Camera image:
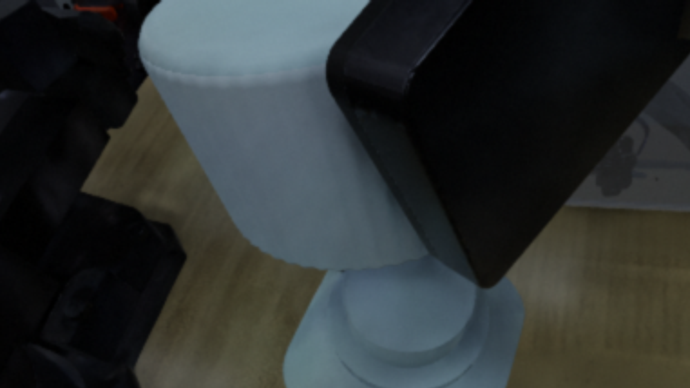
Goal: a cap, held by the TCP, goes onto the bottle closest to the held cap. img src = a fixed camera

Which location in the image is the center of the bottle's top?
(408, 289)

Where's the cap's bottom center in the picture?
(375, 160)

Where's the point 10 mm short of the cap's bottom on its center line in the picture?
(359, 81)

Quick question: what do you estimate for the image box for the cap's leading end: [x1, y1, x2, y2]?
[232, 84, 536, 273]

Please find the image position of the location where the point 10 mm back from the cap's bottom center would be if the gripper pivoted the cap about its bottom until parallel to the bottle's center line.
(370, 90)

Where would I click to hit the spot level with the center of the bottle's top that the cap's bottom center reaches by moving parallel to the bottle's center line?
(382, 282)

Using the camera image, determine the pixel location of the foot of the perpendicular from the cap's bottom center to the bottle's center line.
(415, 168)

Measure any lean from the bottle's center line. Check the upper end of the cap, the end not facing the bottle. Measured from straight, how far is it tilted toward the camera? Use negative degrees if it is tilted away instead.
-12°

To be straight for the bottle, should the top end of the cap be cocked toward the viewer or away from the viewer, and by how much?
Toward the viewer, 12°

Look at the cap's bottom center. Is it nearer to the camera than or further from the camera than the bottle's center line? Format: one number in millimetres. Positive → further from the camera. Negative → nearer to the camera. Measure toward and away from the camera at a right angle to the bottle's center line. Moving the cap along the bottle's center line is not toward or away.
+2

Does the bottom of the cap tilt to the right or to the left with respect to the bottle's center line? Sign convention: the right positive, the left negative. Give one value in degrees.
+8

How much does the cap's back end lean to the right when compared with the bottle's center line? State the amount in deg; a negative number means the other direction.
-8
